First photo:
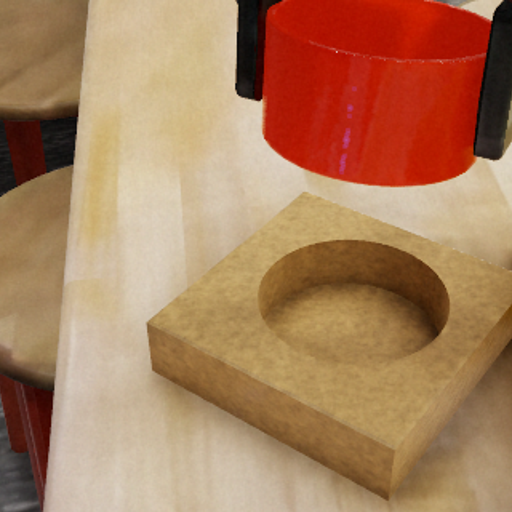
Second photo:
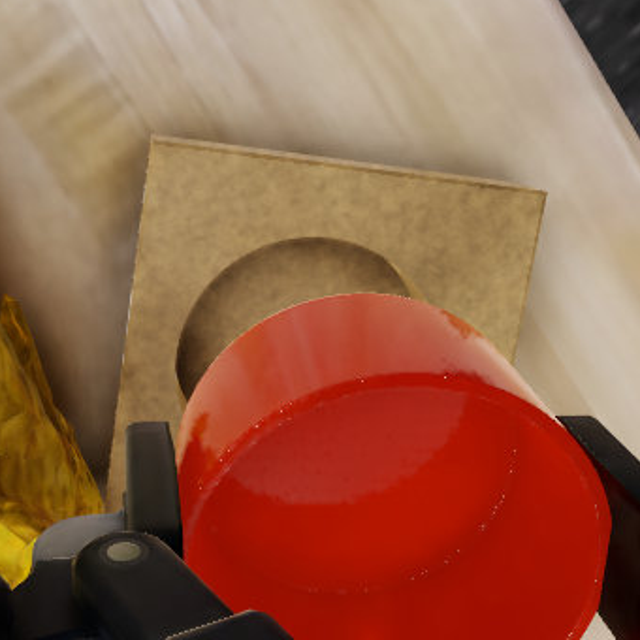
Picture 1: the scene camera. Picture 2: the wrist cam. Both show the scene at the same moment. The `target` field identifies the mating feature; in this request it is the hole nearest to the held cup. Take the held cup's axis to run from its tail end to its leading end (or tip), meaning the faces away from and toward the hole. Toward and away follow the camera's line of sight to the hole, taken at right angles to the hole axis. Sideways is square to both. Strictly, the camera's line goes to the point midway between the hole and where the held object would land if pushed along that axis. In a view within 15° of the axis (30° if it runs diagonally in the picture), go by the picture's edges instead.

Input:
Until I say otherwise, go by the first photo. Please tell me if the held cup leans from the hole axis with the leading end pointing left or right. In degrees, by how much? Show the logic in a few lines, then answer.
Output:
Leading end at (368, 142)
30 mm back along its center line: (385, 34)
If it were straight, that would be at (376, 40)
The difference has a component of 8.3 px right
At about 3.91 px/mm, that's 8.3 / 3.91 = 2.1 mm
Its tail end leans asin(2.1 / 30) = 4° that way, so its leading end points left
Final answer: 4° left
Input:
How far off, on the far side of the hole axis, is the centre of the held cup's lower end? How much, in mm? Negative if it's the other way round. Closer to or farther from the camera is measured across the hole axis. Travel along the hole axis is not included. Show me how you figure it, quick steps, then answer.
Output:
The first photo: leading end at (368, 142), hole at (352, 297)
The second photo: leading end at (350, 450), hole at (309, 369)
Let g be the gap along the axis, d the offset away from the first photo's camera, and s the offset to the right in the first photo
s ≈ 1.1 mm
In the first photo it looks 43.2 mm out along the axis: 0.76 g + 0.65 d = 43.2
In the second photo it looks 15.5 mm out along the axis: 0.32 g + 0.94 d - 0.13 s = 15.5
Solving: g = 60.1 mm, d = -3.8 mm
Final answer: -3.8
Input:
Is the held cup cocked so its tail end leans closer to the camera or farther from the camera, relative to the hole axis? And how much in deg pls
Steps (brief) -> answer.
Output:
Leading end at (368, 142)
30 mm back along its center line: (385, 34)
If it were straight, that would be at (376, 40)
The difference has a component of 7.9 px farther from the camera
At about 1.7 px/mm, that's 7.9 / 1.7 = 4.6 mm
Its tail end leans asin(4.6 / 30) = 9° that way, so its leading end points closer to the camera
Final answer: 9° farther
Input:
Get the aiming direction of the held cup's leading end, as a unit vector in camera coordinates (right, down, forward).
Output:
[-0.07, 0.83, 0.55]
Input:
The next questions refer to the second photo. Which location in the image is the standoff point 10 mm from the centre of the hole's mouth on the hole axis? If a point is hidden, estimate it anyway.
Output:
(316, 382)
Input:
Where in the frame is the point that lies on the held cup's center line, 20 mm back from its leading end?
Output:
(374, 518)
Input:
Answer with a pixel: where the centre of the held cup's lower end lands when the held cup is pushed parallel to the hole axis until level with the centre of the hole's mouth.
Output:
(299, 355)
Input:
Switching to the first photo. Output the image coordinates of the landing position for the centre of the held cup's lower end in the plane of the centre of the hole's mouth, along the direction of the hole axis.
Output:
(355, 305)
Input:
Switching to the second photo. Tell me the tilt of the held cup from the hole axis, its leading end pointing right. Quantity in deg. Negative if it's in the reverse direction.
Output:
+5
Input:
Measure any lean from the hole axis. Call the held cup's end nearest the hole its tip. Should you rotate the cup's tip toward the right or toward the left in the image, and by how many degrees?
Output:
Toward the left, 5°
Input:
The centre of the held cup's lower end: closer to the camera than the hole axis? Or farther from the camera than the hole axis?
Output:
closer
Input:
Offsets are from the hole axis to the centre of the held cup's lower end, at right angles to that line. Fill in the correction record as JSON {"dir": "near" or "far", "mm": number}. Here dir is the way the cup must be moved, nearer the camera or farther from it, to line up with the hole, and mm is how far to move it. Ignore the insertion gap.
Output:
{"dir": "far", "mm": 4.1}
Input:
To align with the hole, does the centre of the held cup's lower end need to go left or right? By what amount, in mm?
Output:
0.6 mm right
